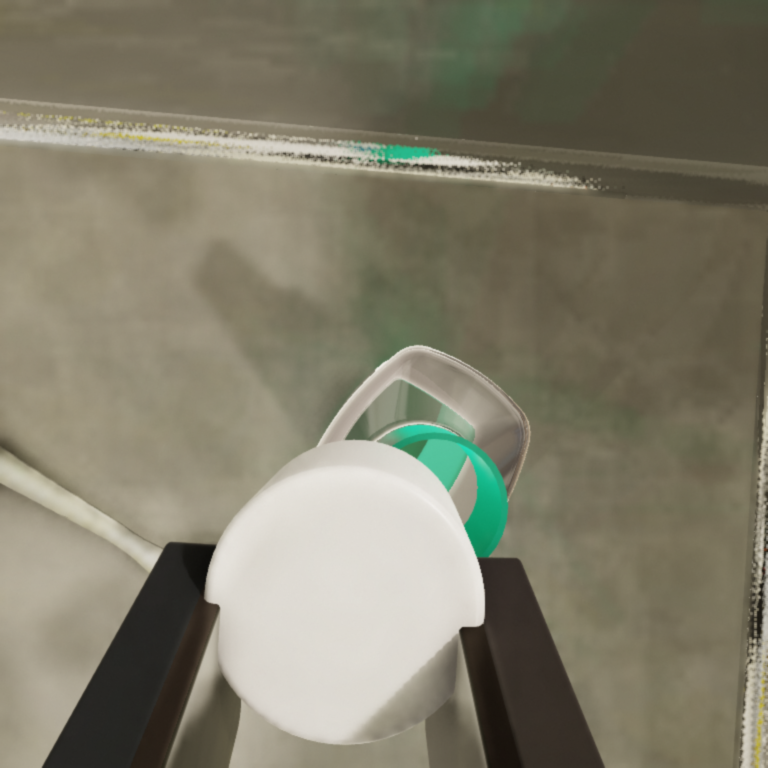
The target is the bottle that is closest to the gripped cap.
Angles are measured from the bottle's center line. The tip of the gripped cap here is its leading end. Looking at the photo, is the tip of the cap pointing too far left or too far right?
It's pointing too far right.
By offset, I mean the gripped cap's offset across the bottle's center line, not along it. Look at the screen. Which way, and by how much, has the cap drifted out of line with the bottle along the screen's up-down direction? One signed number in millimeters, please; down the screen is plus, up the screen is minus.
+1.0 mm
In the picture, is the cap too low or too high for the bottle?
It's too low in the picture.
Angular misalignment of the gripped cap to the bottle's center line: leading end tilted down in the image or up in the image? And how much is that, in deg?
1° up
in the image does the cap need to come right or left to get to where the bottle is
right
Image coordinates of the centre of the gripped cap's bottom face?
(355, 547)
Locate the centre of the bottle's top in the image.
(434, 507)
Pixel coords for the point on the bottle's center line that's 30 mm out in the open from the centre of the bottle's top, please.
(482, 572)
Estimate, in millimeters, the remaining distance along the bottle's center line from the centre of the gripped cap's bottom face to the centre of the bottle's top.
Unclear when looking along the axis: about 12 to 23 mm. A look from the side would help.
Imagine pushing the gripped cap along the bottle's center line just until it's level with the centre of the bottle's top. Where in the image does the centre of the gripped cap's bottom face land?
(352, 516)
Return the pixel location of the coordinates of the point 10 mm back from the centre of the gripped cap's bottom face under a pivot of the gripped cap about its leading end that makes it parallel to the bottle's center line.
(357, 574)
